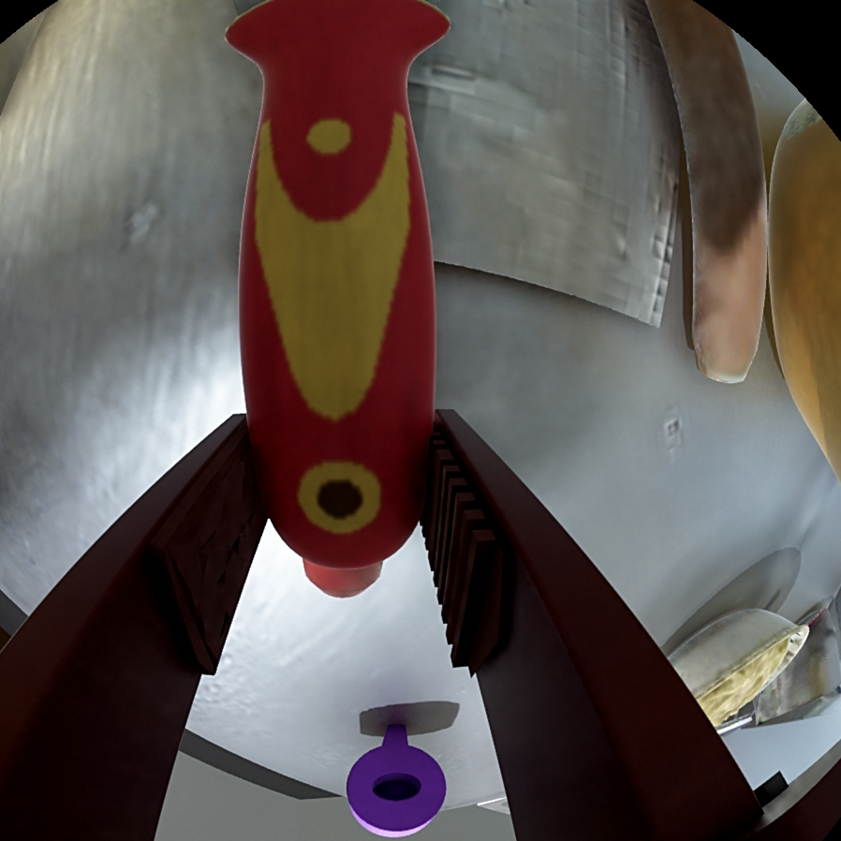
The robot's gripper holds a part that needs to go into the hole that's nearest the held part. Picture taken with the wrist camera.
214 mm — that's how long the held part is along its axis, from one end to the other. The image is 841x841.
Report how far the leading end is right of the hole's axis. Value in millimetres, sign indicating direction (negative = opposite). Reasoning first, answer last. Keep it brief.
Leading end at (347, 563), hole at (396, 786)
Gap along the axis ≈ 220.3 mm
Pushed straight in, it lands at (364, 800)
Its miss has a component of 32.3 px left
Scale that way ≈ 1.56 px/mm
Offset = 32.3 / 1.56 = 20.7 mm
=> -20.7
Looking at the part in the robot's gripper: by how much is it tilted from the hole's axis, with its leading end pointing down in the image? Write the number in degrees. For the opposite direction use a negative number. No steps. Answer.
8
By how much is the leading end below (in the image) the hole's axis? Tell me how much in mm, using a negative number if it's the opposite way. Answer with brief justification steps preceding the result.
Leading end at (347, 563), hole at (396, 786)
Gap along the axis ≈ 220.3 mm
Pushed straight in, it lands at (364, 800)
Its miss has a component of 13.5 px down in the image
Scale that way ≈ 1.37 px/mm
Offset = 13.5 / 1.37 = 9.9 mm
=> 9.9
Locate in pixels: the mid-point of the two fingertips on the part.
(343, 464)
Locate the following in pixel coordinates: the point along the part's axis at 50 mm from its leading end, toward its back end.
(335, 296)
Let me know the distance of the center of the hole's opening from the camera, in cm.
28.4 cm
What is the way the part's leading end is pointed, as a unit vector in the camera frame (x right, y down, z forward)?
[0.01, 0.92, 0.40]
